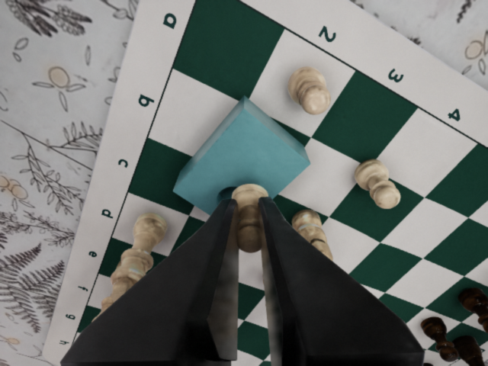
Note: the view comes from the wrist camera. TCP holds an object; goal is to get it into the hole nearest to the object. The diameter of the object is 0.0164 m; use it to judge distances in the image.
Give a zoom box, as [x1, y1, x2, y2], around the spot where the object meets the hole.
[190, 130, 370, 310]
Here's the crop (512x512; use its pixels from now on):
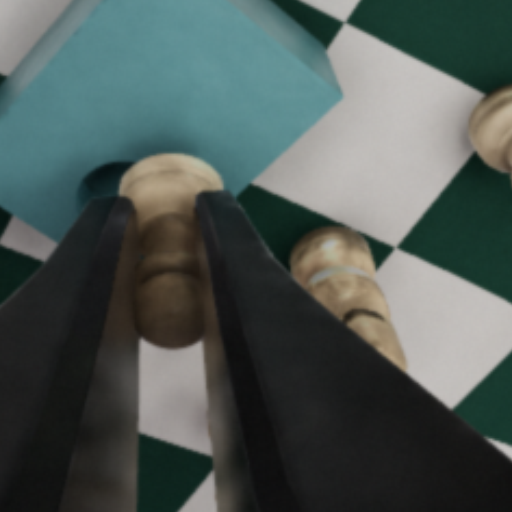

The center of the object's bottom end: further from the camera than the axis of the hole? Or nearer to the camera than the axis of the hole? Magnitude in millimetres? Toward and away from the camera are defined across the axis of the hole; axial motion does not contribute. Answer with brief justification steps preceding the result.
Leading end at [171, 191], hole at [124, 203]
Gap along the axis ≈ 10.6 mm
Pushed straight in, it lands at [170, 155]
Its miss has a component of 48.3 px nearer to the camera
Scale that way ≈ 4.89 px/mm
Offset = 48.3 / 4.89 = 9.9 mm
So: 9.9 mm nearer

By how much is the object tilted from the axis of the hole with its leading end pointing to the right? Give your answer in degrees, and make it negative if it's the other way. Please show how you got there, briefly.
Leading end at [171, 191]
20 mm back along its center line: [172, 290]
If it were straight, that would be at [172, 272]
The difference has a component of 0.5 px to the right
At about 7.23 px/mm, that's 0.5 / 7.23 = 0.1 mm
Its back end leans asin(0.1 / 20) = 0° that way
So: 0

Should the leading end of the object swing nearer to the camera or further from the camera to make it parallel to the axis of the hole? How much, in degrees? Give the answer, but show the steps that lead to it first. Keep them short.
If it were straight, the object would be seen about 34° from end-on
It's seen about 44° from end-on
Its back end leans 44 - 34 = 10° further from the camera, so its leading end points nearer to the camera
So: 10° further
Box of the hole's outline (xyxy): [75, 161, 174, 242]
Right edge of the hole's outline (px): [174, 204]
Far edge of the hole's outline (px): [124, 242]
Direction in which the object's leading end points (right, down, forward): [0.01, -0.66, 0.75]
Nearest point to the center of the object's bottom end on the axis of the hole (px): [122, 240]
